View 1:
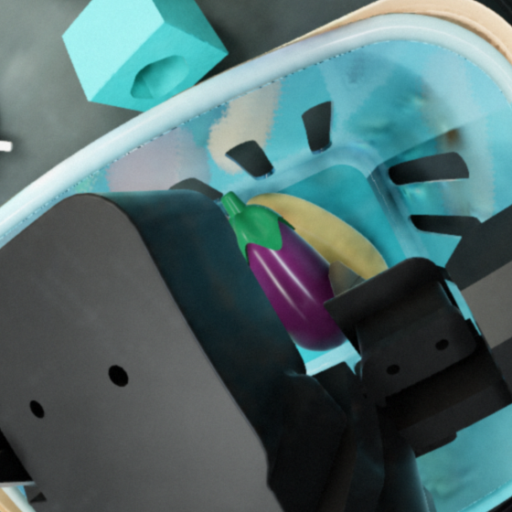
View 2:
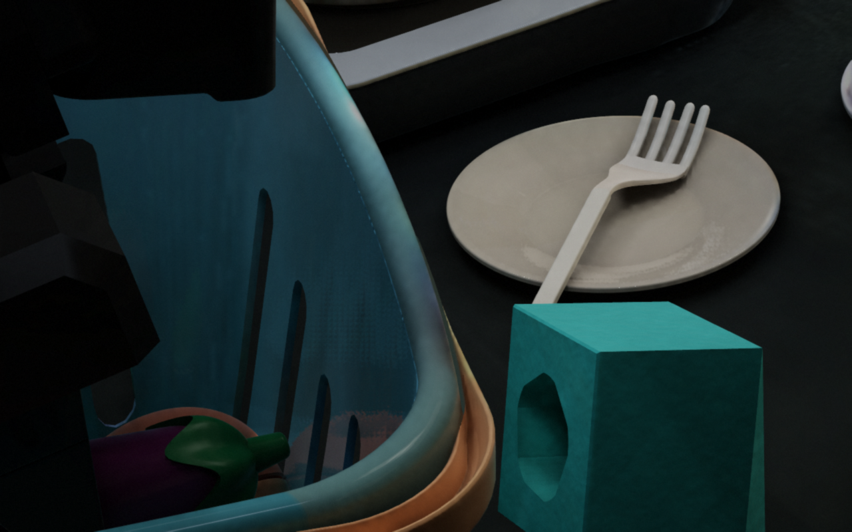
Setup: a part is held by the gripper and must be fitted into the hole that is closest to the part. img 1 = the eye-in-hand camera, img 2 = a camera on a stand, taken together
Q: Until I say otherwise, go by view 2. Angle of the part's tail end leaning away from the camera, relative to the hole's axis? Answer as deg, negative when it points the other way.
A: +7
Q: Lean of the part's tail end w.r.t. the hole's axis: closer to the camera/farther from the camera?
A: Farther
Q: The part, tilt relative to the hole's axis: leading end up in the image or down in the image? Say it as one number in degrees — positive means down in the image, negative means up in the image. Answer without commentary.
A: -17
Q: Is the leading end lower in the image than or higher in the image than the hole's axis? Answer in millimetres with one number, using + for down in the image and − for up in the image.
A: -0.5
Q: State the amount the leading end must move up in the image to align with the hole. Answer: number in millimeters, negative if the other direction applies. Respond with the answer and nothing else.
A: -0.5
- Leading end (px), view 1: (225, 194)
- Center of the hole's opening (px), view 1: (160, 78)
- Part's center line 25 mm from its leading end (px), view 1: (262, 243)
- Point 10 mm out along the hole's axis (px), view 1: (169, 95)
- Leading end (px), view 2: (286, 443)
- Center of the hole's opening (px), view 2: (541, 436)
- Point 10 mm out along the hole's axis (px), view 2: (501, 438)
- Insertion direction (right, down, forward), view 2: [0.93, -0.01, 0.37]
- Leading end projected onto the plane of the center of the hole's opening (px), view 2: (541, 434)
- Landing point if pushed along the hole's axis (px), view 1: (159, 78)
